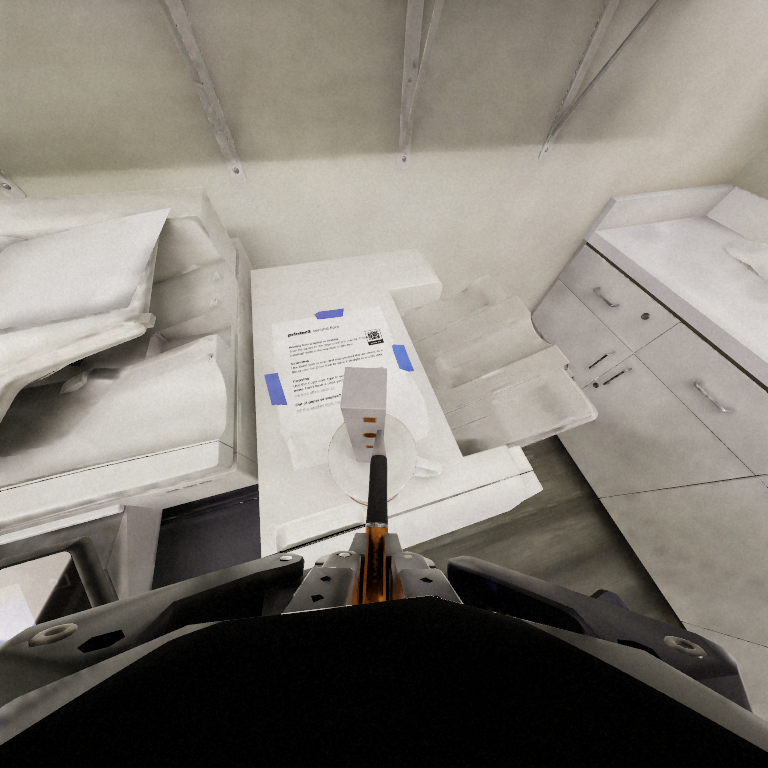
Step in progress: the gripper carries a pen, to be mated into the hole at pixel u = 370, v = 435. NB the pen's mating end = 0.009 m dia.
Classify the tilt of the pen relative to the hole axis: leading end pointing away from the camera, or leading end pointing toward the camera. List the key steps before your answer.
If it were straight, the pen would be seen about 71° from end-on
It's seen about 64° from end-on
Its rear end leans 71 - 64 = 7° toward the camera, so its leading end points away from the camera
Answer: Away

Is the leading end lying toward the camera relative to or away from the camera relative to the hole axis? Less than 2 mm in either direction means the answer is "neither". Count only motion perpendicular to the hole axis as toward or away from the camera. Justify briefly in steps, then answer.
Leading end at [379, 430], hole at [370, 435]
Gap along the axis ≈ 0.3 mm
Pushed straight in, it lands at [379, 430]
Its miss has a component of 5.5 px toward the camera
Scale that way ≈ 0.48 px/mm
Offset = 5.5 / 0.48 = 11.5 mm
Answer: Toward

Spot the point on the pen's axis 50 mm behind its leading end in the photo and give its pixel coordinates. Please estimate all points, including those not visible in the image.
[377, 515]

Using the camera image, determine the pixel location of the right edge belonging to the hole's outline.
[377, 435]

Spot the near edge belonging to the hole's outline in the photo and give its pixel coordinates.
[370, 433]

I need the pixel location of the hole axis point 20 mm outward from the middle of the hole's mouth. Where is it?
[369, 464]

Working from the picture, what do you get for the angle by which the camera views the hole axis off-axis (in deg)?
72°

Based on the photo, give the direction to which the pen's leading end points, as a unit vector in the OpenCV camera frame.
[0.02, -0.80, 0.60]
